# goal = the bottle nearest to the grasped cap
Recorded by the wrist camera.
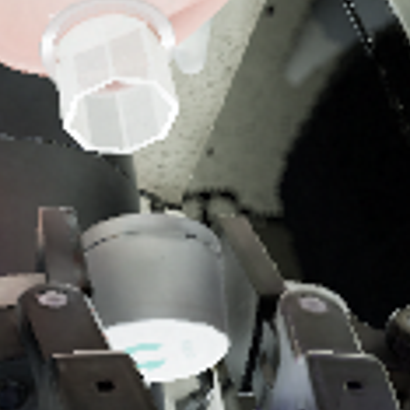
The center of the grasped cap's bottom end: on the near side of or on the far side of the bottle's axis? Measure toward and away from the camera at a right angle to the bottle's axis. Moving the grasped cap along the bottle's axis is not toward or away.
far side

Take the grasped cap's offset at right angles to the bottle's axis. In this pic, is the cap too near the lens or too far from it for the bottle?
Too far

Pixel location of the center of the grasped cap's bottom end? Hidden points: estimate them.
[145, 253]

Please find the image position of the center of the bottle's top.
[121, 116]

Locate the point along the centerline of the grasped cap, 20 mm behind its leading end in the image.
[152, 340]

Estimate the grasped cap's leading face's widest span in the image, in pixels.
150 px

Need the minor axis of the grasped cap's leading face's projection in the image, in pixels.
78 px

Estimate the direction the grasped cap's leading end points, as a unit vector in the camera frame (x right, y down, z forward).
[0.01, -0.85, 0.52]

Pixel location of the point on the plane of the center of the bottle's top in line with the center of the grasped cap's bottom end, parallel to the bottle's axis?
[124, 136]
